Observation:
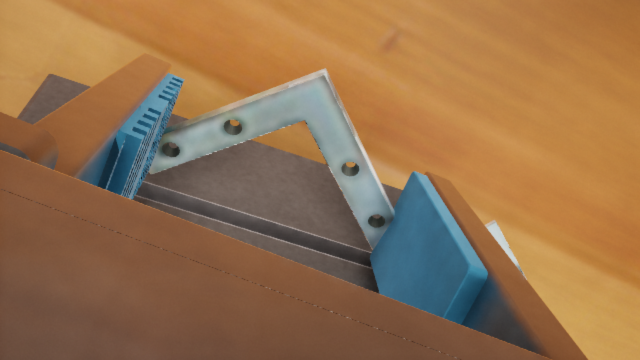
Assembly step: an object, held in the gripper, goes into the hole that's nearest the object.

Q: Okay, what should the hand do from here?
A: It's lined up and straight, so guide it straight in.
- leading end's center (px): [264, 211]
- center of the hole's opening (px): [260, 225]
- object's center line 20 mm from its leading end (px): [297, 136]
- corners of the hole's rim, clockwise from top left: [138, 180], [377, 255], [377, 269], [132, 193]
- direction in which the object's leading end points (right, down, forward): [-0.35, 0.74, 0.57]
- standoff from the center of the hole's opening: 4 mm
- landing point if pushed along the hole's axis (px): [258, 225]
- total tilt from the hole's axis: 1.9°
